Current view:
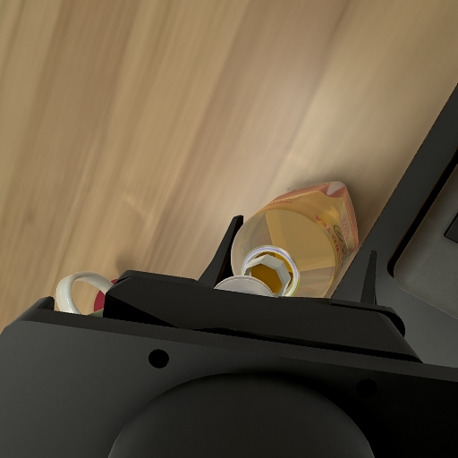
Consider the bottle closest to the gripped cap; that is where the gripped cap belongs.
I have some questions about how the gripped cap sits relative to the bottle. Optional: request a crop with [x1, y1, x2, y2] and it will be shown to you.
[180, 240, 330, 390]
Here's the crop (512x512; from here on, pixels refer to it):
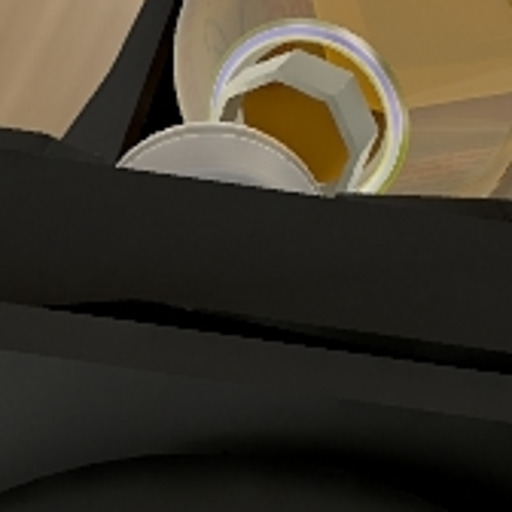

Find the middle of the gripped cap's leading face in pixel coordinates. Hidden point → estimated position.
[210, 234]

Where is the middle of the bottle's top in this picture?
[278, 150]

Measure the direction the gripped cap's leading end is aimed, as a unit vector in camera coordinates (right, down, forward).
[0.03, -0.21, 0.98]

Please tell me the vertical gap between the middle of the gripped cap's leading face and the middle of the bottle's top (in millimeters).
32.2 mm

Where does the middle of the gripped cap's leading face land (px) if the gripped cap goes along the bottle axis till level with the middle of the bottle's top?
[280, 155]

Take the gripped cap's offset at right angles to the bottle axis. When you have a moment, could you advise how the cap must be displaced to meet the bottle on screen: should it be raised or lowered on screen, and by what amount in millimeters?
Raised, 0.7 mm

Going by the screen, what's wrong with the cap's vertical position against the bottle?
It's low

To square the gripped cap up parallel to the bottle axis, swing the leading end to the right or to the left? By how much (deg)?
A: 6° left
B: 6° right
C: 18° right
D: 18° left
C

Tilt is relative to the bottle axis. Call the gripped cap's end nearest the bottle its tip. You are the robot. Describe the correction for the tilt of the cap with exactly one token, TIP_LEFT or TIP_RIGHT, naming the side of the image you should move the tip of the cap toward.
TIP_RIGHT

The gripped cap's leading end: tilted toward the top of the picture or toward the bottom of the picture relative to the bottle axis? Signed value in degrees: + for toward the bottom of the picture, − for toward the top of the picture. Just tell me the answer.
0
